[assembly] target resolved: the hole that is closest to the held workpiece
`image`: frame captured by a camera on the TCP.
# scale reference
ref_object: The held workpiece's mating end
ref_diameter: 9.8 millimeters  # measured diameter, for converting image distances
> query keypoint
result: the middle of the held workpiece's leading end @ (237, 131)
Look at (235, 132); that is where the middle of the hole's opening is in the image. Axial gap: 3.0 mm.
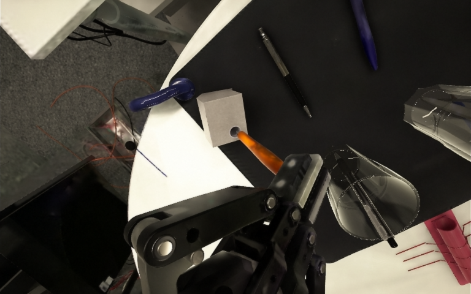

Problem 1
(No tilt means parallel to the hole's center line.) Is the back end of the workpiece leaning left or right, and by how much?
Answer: Left, 4°

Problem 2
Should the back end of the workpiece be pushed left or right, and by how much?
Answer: Right, 4°
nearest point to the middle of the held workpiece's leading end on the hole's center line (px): (236, 132)
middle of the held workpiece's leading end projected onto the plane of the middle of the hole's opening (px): (236, 130)
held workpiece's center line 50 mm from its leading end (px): (251, 143)
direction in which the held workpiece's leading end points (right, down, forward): [-0.28, -0.31, 0.91]

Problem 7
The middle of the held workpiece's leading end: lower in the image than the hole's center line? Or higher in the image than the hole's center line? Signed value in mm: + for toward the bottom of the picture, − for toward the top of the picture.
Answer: -1.6

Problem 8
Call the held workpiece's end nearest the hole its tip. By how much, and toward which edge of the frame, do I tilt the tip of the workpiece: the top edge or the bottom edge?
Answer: 2° toward the top edge
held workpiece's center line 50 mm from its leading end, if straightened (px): (255, 145)
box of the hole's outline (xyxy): [230, 126, 240, 137]
